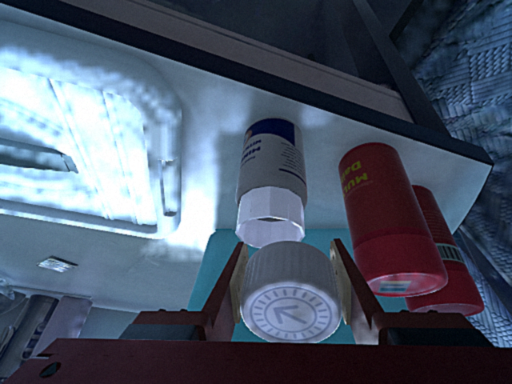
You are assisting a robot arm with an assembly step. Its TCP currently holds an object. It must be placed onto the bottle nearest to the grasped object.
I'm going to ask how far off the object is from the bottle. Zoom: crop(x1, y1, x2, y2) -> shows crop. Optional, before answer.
crop(200, 200, 370, 370)
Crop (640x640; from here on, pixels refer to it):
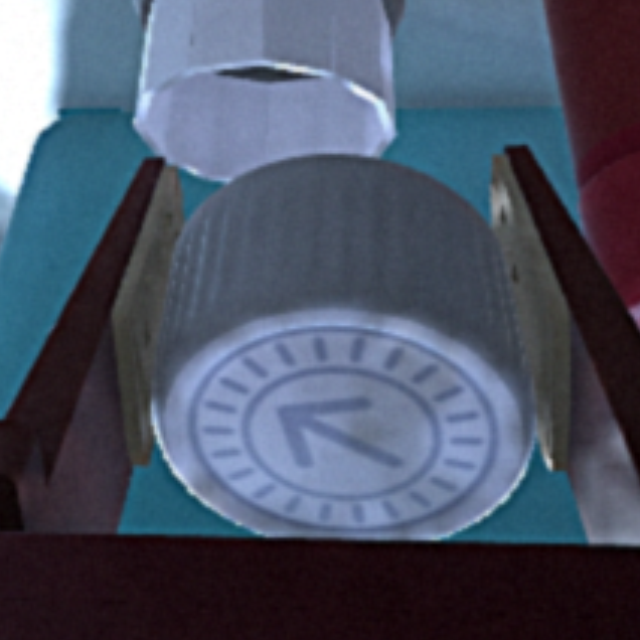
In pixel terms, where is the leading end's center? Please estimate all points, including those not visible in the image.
x=336, y=286
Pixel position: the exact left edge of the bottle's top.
x=135, y=127
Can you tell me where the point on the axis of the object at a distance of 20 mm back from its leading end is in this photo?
x=339, y=409
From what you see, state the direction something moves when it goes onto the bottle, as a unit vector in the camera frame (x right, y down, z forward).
[0.07, -0.79, 0.61]
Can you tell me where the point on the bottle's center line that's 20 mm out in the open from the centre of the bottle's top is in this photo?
x=258, y=255
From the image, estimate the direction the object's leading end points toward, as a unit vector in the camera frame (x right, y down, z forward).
[0.10, -0.45, 0.89]
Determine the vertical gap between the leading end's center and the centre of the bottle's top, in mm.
24 mm
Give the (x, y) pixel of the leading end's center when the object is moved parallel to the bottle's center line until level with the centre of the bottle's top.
x=334, y=134
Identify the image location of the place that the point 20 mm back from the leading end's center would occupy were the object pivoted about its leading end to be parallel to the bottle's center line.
x=338, y=442
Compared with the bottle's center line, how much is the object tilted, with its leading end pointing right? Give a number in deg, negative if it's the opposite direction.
1
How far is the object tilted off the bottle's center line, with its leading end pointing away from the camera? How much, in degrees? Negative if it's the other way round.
25
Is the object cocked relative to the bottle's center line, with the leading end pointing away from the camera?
Yes
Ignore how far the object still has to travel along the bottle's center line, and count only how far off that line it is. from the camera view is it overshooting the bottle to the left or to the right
to the right
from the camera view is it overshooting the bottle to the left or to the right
to the right
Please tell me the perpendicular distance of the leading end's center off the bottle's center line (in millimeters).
11 mm
